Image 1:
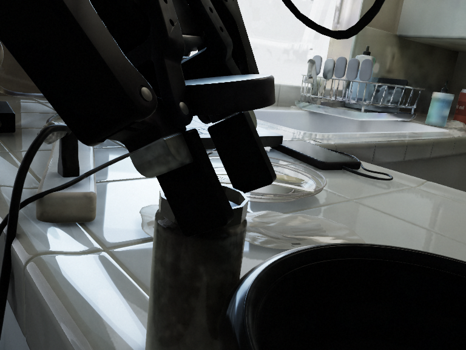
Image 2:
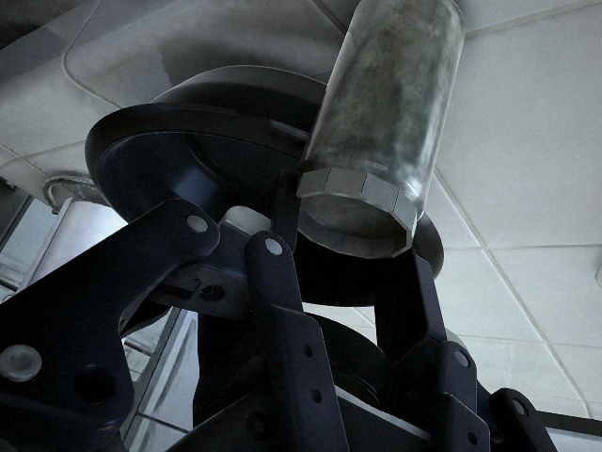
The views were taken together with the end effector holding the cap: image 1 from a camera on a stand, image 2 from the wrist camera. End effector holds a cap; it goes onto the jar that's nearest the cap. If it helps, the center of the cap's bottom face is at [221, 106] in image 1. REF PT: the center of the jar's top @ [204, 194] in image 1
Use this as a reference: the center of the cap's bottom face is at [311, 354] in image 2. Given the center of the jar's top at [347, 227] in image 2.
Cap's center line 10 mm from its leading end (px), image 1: [218, 82]
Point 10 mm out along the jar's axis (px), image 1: [206, 172]
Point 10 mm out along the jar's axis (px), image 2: [338, 257]
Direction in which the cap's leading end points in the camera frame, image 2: [0.29, -0.74, 0.60]
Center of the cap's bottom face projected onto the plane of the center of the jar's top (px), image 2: [346, 232]
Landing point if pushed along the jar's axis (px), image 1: [211, 194]
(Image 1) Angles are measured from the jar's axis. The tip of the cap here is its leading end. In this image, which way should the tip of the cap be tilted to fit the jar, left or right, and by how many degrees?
Left, 11.7 degrees
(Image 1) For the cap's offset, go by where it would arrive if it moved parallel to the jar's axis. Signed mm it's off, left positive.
-3.0 mm
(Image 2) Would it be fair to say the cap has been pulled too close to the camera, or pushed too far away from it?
pushed
